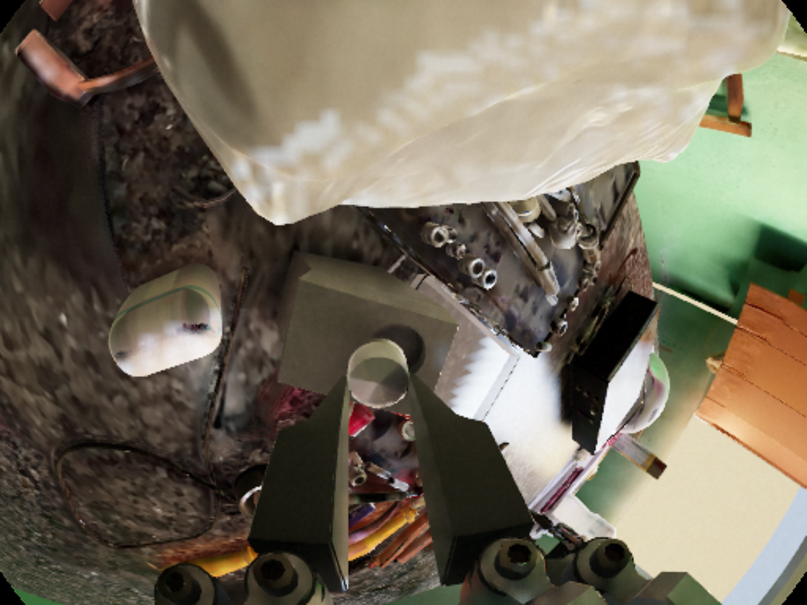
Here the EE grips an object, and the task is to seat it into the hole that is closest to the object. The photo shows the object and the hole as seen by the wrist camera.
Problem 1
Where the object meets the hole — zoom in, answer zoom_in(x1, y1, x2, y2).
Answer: zoom_in(300, 240, 480, 420)
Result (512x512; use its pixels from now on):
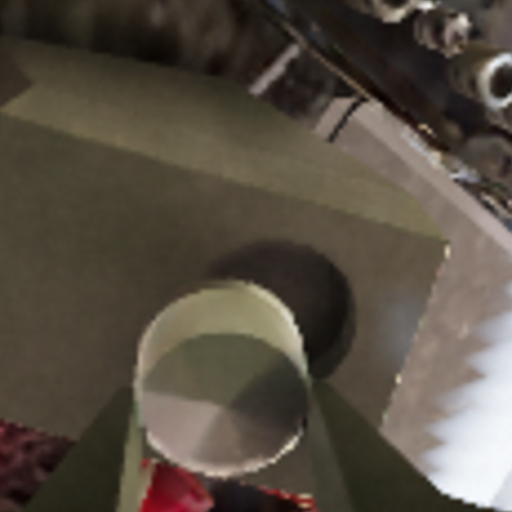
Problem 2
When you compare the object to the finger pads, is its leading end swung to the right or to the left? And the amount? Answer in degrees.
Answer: 0.1 degrees right
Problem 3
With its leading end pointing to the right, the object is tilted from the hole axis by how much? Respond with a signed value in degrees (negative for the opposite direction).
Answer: -0.6
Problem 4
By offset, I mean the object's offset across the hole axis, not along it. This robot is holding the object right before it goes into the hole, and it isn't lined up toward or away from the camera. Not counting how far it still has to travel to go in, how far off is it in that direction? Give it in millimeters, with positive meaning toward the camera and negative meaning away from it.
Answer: +5 mm
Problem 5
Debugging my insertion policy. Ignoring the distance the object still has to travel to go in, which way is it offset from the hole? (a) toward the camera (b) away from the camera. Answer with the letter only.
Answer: a
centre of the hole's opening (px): (272, 321)
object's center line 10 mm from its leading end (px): (222, 394)
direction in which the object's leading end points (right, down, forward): [-0.10, -0.30, 0.95]
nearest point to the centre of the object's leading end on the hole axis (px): (282, 381)
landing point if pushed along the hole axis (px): (218, 294)
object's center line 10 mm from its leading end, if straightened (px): (220, 388)
